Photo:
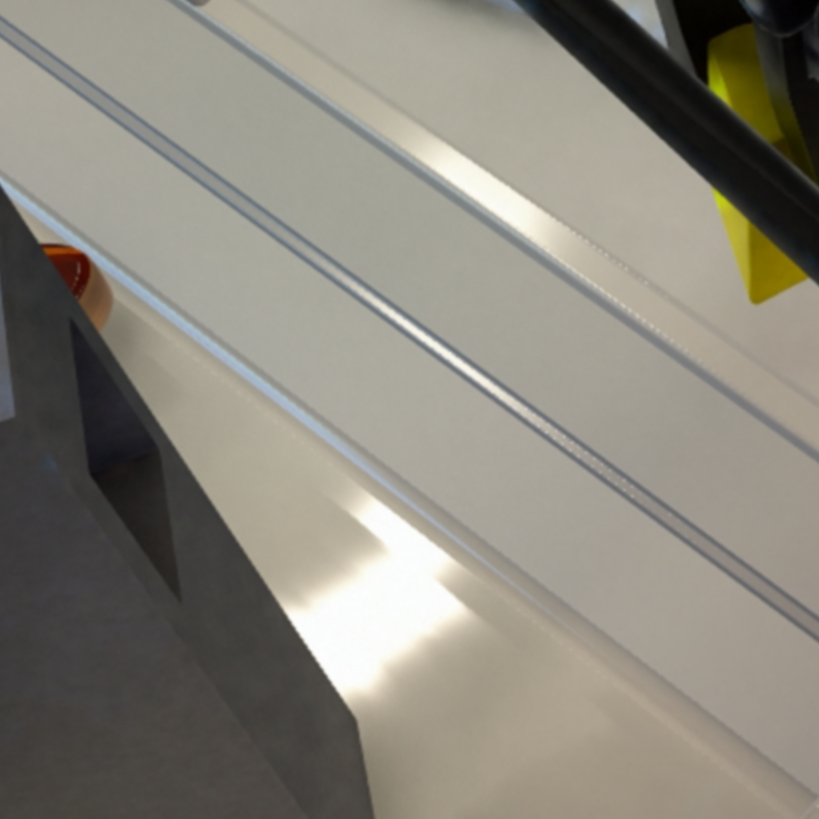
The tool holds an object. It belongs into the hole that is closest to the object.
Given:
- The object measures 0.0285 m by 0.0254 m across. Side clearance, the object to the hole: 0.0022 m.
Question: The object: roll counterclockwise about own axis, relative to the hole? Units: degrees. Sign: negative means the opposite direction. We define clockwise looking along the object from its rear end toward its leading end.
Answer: -3
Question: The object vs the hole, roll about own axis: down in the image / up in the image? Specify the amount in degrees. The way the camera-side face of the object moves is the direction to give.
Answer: up, 3°
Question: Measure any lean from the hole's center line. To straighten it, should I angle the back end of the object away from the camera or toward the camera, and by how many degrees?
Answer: Toward the camera, 12 degrees
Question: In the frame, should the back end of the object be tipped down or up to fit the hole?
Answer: up
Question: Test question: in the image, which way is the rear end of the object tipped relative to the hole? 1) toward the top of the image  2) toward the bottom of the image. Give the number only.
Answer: 2
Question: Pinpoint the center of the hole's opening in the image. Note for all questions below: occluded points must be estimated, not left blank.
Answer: (125, 460)
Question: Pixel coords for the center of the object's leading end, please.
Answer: (727, 169)
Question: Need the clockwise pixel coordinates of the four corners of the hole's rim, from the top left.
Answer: (68, 312), (159, 448), (183, 607), (89, 474)
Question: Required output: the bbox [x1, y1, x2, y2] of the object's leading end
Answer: [703, 29, 751, 308]
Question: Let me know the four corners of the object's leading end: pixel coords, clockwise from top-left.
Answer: (703, 29), (747, 153), (751, 308), (709, 184)
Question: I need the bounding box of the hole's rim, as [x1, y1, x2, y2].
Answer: [68, 312, 183, 607]
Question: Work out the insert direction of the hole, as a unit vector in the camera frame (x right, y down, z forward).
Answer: [-0.92, 0.33, 0.20]
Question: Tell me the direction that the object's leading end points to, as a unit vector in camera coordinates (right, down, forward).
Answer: [-0.98, 0.18, -0.01]
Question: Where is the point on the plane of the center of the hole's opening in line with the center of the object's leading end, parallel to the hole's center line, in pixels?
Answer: (109, 396)
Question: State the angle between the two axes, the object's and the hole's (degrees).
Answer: 16°
